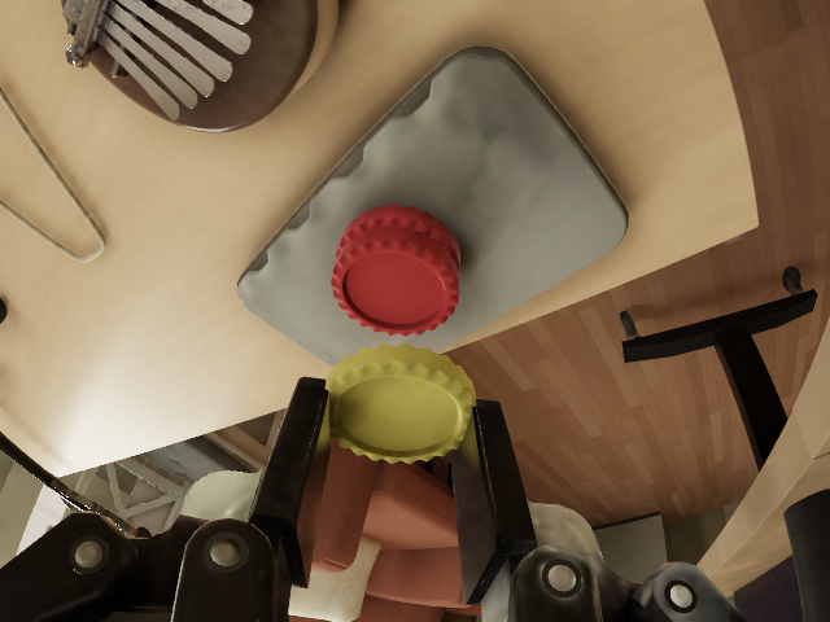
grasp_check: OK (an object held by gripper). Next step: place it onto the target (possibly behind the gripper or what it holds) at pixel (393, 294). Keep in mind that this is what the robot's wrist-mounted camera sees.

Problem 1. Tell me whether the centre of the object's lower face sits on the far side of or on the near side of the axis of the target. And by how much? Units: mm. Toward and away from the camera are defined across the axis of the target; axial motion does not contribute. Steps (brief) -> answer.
Leading end at (398, 399), target at (393, 294)
Gap along the axis ≈ 27.5 mm
Pushed straight on, it lands at (412, 307)
Its miss has a component of 9.6 px to the far side
Scale that way ≈ 2.86 px/mm
Offset = 9.6 / 2.86 = 3.4 mm
So: 3.4 mm to the far side
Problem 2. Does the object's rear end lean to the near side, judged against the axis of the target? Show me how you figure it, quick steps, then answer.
If it were straight, the object would be seen about 58° from end-on
It's seen about 49° from end-on
Its rear end leans 58 - 49 = 9° to the near side, so its leading end points to the far side
So: yes
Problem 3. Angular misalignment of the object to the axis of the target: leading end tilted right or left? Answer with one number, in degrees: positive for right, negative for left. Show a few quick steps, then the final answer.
Leading end at (398, 399)
10 mm back along its center line: (396, 437)
If it were straight, that would be at (392, 441)
The difference has a component of 3.1 px right
At about 5.12 px/mm, that's 3.1 / 5.12 = 0.6 mm
Its rear end leans asin(0.6 / 10) = 3° that way, so its leading end points left
So: -3
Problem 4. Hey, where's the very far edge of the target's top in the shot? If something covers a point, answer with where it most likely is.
(387, 336)
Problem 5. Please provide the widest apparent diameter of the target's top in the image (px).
129
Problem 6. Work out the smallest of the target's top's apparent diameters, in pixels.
93
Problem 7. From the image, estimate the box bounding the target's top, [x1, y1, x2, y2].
[330, 241, 458, 337]
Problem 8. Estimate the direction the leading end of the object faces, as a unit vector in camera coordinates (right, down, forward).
[0.02, -0.60, 0.80]
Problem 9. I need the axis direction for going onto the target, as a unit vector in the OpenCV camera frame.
[0.10, -0.71, 0.70]
